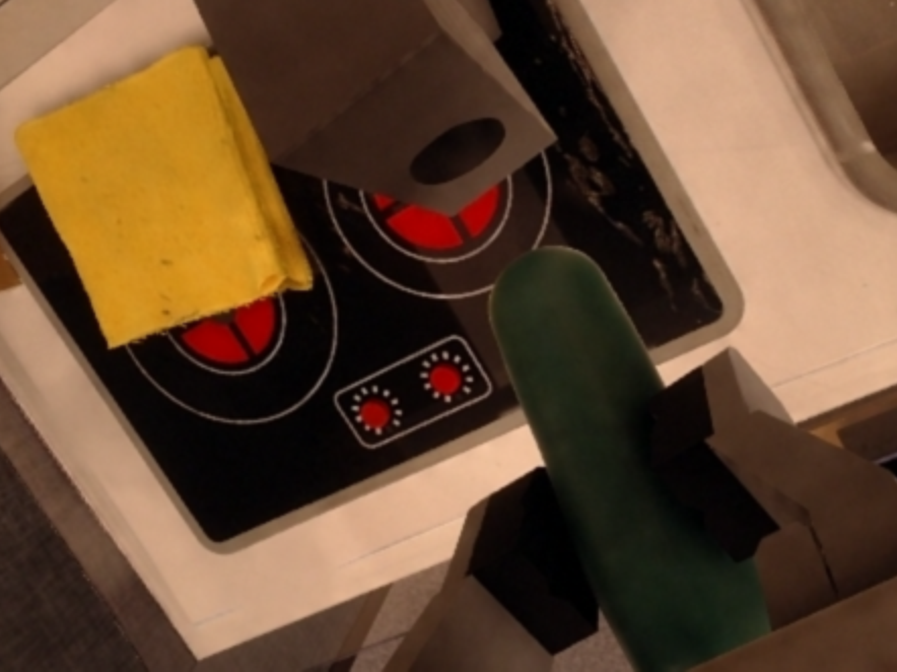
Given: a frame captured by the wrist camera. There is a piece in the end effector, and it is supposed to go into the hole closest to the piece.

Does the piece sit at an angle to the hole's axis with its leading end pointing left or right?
right
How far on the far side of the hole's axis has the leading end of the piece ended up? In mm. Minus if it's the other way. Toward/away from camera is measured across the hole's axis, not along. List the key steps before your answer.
Leading end at (528, 257), hole at (459, 152)
Gap along the axis ≈ 34.8 mm
Pushed straight in, it lands at (446, 124)
Its miss has a component of 30.7 px towards the camera
Scale that way ≈ 2.06 px/mm
Offset = 30.7 / 2.06 = 14.9 mm
Final answer: -14.9
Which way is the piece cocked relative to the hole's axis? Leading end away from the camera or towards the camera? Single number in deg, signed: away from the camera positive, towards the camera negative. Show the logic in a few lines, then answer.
If it were straight, the piece would be seen about 76° from end-on
It's seen about 64° from end-on
Its back end leans 76 - 64 = 12° towards the camera, so its leading end points away from the camera
Final answer: 12
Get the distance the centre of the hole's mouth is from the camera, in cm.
13.8 cm
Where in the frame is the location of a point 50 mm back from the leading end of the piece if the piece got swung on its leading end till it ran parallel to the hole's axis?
(680, 503)
